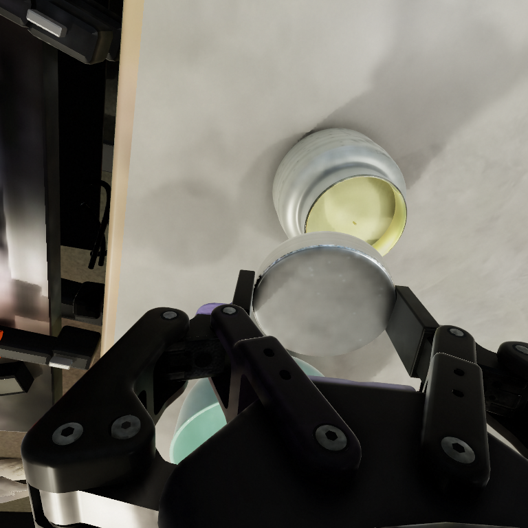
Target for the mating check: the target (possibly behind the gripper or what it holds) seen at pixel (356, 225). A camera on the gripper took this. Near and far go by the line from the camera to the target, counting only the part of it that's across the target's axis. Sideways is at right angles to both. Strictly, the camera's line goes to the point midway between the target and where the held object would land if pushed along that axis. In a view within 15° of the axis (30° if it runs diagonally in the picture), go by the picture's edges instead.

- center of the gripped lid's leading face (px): (321, 290)
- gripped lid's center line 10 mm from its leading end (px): (322, 303)
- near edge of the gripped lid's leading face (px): (290, 237)
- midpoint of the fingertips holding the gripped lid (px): (321, 292)
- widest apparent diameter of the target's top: 109 px
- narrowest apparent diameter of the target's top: 88 px
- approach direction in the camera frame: [-0.10, -0.54, 0.84]
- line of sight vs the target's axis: 33.2 deg
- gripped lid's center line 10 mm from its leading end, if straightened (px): (326, 303)
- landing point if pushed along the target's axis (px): (303, 245)
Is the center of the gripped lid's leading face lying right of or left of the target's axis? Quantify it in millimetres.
30.8 mm left
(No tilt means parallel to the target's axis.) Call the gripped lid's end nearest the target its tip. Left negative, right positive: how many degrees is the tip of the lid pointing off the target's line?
8.8°
